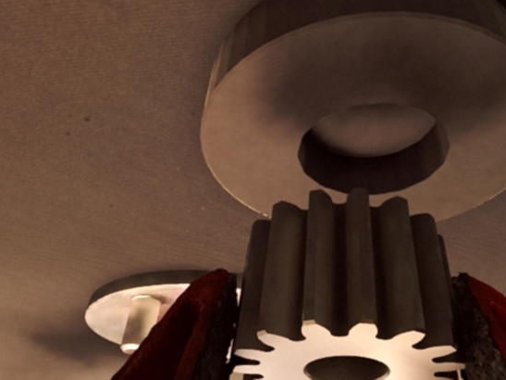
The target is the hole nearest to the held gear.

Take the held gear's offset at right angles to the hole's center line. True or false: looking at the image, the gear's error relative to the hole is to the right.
False

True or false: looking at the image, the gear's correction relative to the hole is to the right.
True

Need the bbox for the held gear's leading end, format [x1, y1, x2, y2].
[248, 186, 442, 290]

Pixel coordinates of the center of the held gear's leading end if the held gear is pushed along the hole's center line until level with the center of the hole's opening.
(338, 128)

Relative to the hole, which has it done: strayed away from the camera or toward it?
toward

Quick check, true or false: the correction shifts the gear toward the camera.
False

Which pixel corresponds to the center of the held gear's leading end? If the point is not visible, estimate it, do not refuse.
(344, 246)

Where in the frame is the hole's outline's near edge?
(371, 102)

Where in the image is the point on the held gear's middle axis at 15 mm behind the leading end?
(345, 314)

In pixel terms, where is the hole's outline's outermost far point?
(375, 194)

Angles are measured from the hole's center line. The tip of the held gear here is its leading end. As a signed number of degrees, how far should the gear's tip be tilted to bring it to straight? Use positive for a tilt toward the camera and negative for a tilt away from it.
+5.5°

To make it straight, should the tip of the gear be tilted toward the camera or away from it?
The tip should be tilted 5.5° toward the camera.

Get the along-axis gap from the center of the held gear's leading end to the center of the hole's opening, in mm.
33.8

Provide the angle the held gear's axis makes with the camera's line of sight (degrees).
58.9

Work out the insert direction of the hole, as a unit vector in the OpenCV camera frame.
[-0.02, -0.74, 0.67]

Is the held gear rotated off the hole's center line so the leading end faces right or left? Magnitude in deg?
1.7 degrees right

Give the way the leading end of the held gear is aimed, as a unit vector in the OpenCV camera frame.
[0.02, -0.68, 0.74]

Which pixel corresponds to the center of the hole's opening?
(373, 154)
